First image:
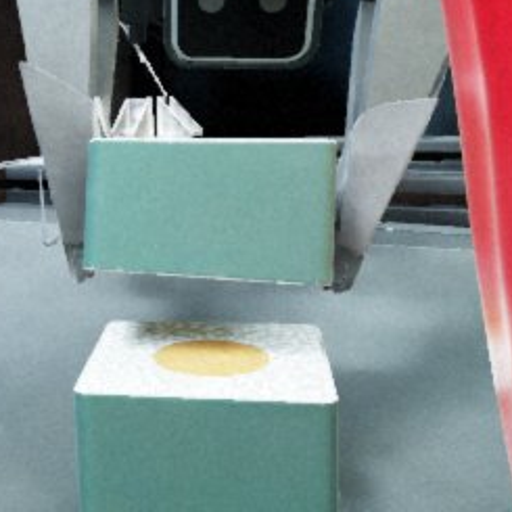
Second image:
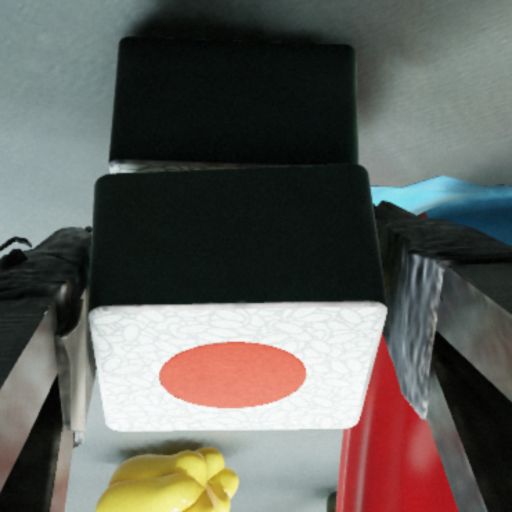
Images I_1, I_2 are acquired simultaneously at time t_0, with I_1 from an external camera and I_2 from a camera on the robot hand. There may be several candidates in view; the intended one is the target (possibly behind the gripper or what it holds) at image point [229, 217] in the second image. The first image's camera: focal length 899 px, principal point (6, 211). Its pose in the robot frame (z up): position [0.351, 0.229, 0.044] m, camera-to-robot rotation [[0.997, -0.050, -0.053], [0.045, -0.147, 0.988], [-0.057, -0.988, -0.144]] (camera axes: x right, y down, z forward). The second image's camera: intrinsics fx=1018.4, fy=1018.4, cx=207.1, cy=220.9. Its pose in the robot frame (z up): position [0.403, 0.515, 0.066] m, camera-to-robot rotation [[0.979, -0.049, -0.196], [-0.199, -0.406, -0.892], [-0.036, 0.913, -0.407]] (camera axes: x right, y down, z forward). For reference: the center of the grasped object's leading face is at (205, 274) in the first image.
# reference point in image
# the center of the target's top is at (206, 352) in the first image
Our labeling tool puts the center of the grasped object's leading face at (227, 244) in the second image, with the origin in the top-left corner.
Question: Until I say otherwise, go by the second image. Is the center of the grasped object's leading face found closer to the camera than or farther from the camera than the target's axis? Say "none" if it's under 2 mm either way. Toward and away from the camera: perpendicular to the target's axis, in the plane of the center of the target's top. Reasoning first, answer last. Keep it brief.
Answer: The second image: leading end at (227, 244), target at (229, 217)
The first image: leading end at (205, 274), target at (206, 352)
Let g be the gap along the axis, d the offset away from the second image's camera, and s the offset to the right in the second image
s ≈ -0.2 mm
In the second image it looks 3.9 mm out along the axis: 0.91 g + 0.41 d = 3.9
In the first image it looks 13.2 mm out along the axis: 0.95 g - 0.3 d - 0.01 s = 13.2
Solving: g = 9.9 mm, d = -12.5 mm
=> closer
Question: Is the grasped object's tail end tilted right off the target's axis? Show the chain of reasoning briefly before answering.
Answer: Leading end at (227, 244)
20 mm back along its center line: (234, 367)
If it were straight, that would be at (223, 377)
The difference has a component of 11.0 px right
At about 7.34 px/mm, that's 11.0 / 7.34 = 1.5 mm
Its tail end leans asin(1.5 / 20) = 4° that way, so its leading end points left
=> yes
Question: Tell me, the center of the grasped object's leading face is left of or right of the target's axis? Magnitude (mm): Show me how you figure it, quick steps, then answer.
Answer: Leading end at (227, 244), target at (229, 217)
Gap along the axis ≈ 9.9 mm
Pushed straight on, it lands at (229, 183)
Its miss has a component of 1.4 px left
Scale that way ≈ 6.43 px/mm
Offset = 1.4 / 6.43 = 0.2 mm
=> left, 0.2 mm
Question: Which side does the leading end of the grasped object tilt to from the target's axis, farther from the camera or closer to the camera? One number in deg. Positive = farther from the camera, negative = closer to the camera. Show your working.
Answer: If it were straight, the grasped object would be seen about 67° from end-on
It's seen about 56° from end-on
Its tail end leans 67 - 56 = 11° closer to the camera, so its leading end points farther from the camera
=> +11
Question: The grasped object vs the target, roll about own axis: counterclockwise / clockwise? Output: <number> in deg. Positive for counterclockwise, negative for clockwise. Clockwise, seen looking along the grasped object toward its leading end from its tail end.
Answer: +1
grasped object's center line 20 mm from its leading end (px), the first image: (211, 157)
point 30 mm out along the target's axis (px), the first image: (201, 164)
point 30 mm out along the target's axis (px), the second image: (224, 400)
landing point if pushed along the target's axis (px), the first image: (206, 330)
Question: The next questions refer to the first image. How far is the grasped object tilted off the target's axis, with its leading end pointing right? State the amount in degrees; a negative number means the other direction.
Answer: -5
